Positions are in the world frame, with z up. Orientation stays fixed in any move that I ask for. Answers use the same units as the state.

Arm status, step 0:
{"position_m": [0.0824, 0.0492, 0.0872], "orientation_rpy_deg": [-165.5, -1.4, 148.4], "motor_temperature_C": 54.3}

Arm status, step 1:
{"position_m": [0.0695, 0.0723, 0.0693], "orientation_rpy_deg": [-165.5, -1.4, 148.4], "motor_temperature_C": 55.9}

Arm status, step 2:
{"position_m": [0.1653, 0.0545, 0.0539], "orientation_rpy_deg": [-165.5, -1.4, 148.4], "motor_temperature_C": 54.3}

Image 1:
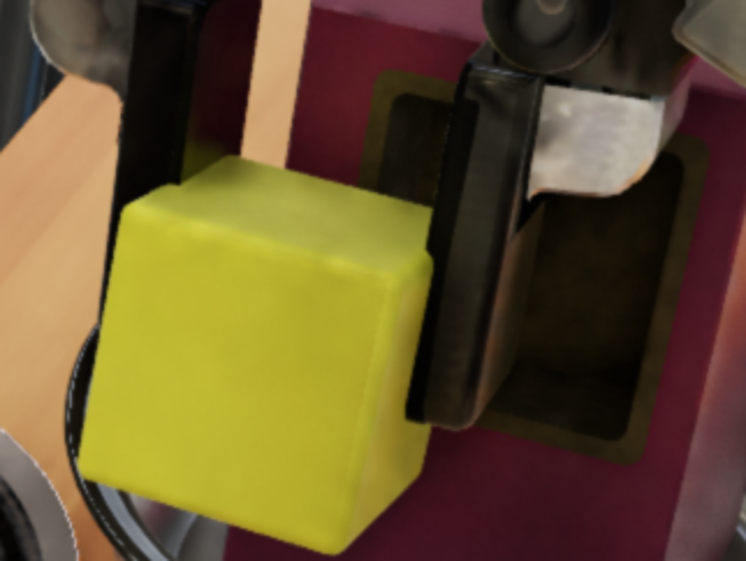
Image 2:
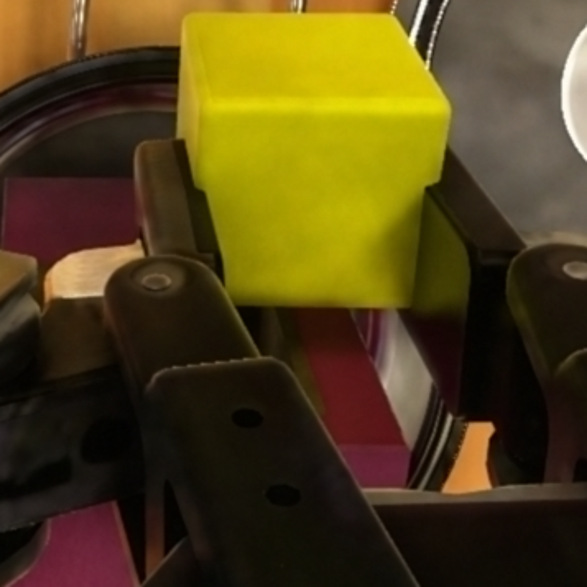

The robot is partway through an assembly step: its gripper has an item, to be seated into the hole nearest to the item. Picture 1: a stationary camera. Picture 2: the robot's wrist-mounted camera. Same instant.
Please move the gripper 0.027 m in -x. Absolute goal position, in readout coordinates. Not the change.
[0.1383, 0.0545, 0.0539]
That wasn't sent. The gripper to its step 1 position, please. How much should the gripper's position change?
[-0.0958, 0.0178, 0.0154]
